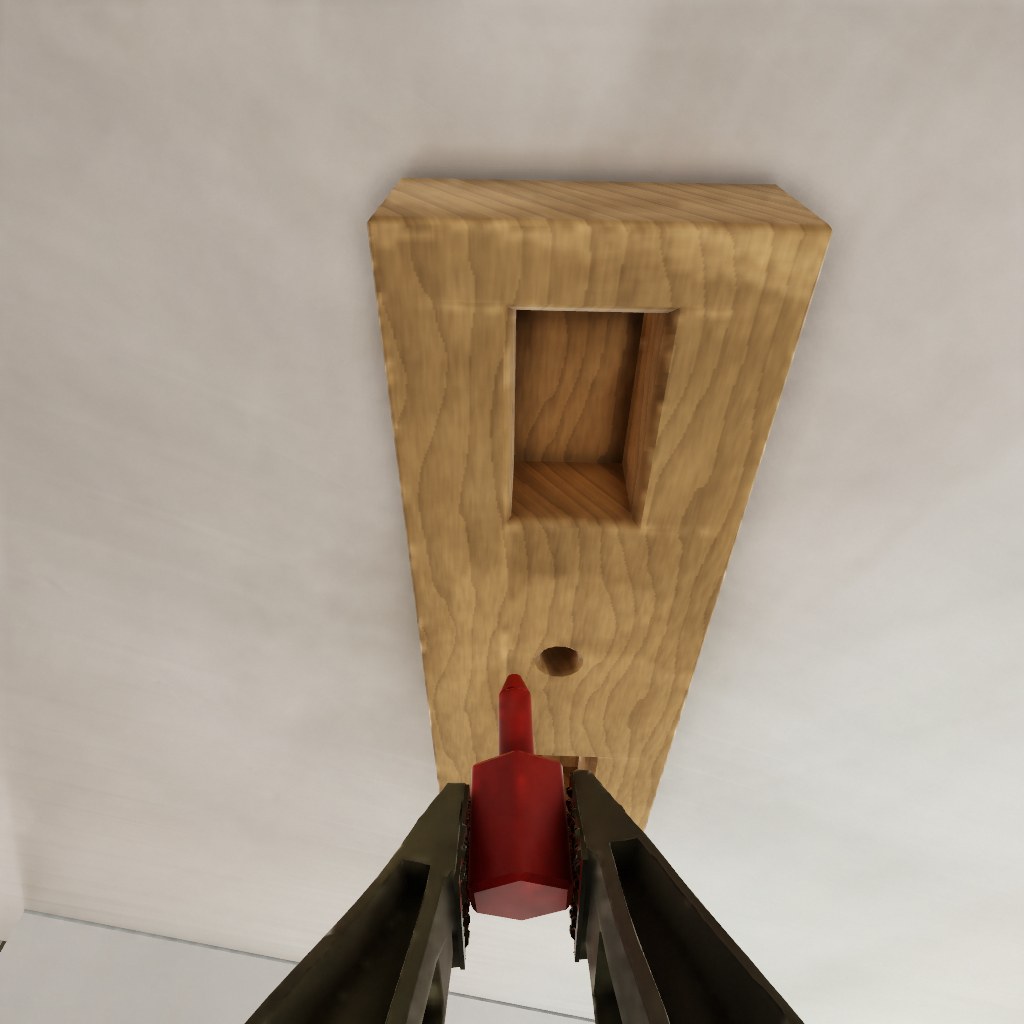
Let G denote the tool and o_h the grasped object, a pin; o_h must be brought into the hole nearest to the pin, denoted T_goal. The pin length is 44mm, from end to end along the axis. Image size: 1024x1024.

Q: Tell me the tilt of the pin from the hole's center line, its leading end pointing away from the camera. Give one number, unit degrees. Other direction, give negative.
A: -0.5
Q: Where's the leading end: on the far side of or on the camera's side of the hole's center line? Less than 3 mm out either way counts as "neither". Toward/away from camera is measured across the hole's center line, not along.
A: camera's side
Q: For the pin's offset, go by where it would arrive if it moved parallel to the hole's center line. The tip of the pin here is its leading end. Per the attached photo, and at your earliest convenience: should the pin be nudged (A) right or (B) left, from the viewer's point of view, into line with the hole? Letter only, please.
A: A
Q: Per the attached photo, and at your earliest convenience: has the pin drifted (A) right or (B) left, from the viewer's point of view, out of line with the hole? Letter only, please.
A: B
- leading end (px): [514, 677]
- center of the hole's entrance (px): [559, 661]
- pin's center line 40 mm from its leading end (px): [520, 875]
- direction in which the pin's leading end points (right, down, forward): [-0.02, -0.63, 0.77]
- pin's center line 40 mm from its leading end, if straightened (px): [507, 874]
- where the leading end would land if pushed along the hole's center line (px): [515, 651]
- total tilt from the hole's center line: 3.2 degrees
